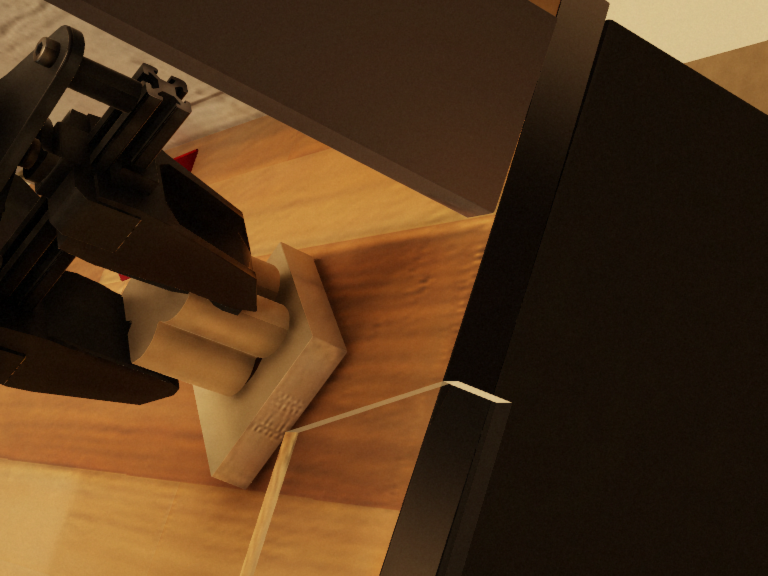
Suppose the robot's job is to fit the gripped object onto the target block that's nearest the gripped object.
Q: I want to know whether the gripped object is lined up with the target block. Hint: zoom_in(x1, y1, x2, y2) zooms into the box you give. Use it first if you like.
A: zoom_in(50, 136, 490, 576)
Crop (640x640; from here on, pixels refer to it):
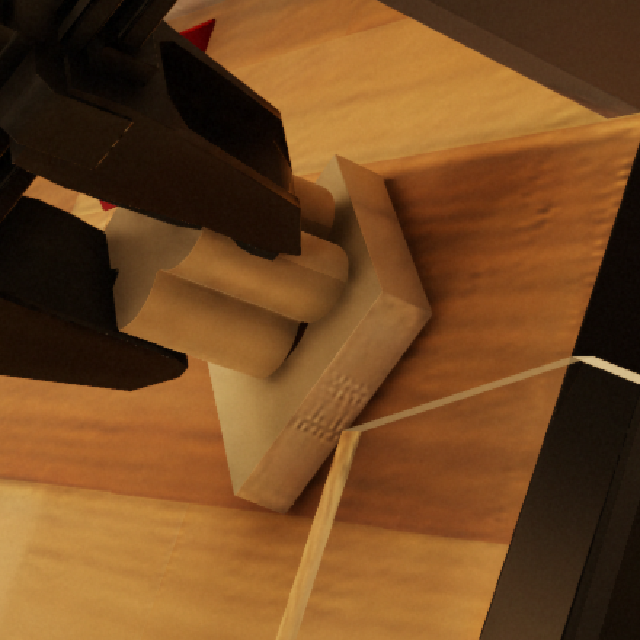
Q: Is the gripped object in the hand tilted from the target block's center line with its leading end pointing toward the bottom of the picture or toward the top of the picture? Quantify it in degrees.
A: up, 3 degrees
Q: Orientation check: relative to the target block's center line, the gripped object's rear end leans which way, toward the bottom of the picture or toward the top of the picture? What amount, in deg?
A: down, 3 degrees
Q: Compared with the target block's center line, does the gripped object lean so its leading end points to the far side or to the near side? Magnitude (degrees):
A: far side, 7 degrees
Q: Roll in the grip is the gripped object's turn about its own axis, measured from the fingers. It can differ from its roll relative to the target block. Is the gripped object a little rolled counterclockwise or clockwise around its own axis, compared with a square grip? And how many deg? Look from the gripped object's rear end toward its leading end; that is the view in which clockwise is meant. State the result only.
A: counterclockwise, 1 degree
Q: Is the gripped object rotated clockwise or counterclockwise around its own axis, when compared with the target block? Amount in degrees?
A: clockwise, 11 degrees
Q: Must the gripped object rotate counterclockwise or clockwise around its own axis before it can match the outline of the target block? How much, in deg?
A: counterclockwise, 11 degrees
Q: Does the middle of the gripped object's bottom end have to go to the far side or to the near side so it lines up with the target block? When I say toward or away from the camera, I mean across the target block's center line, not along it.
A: far side
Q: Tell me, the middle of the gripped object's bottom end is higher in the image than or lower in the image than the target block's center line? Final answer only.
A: higher
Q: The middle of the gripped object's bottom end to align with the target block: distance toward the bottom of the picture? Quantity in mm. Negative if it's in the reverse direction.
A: 5.6
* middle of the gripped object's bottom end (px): (292, 283)
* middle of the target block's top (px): (286, 319)
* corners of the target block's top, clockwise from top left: (335, 146), (382, 290), (234, 503), (202, 344)
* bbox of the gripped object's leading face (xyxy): [235, 174, 354, 393]
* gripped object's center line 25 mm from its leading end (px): (158, 232)
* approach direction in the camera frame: [0.81, 0.39, 0.44]
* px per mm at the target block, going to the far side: 2.4
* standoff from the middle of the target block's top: 2.2 mm
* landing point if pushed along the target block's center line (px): (304, 288)
